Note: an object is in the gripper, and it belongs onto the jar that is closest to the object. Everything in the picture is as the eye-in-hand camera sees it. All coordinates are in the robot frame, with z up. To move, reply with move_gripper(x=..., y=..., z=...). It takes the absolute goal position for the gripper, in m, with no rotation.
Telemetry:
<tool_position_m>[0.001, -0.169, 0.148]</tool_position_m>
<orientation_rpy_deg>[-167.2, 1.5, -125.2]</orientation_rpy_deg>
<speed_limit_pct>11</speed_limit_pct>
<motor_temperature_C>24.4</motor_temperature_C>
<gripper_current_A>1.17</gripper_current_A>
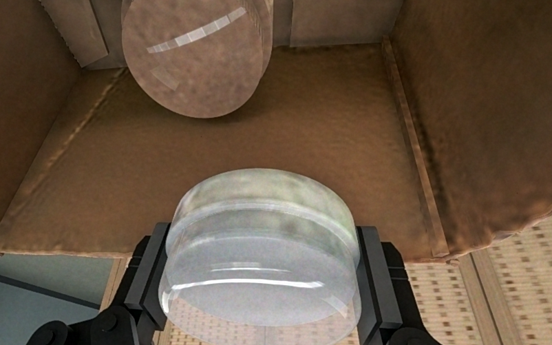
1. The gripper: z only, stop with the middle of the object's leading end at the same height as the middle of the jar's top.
move_gripper(x=0.001, y=-0.169, z=0.079)

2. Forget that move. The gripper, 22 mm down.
move_gripper(x=0.001, y=-0.169, z=0.126)
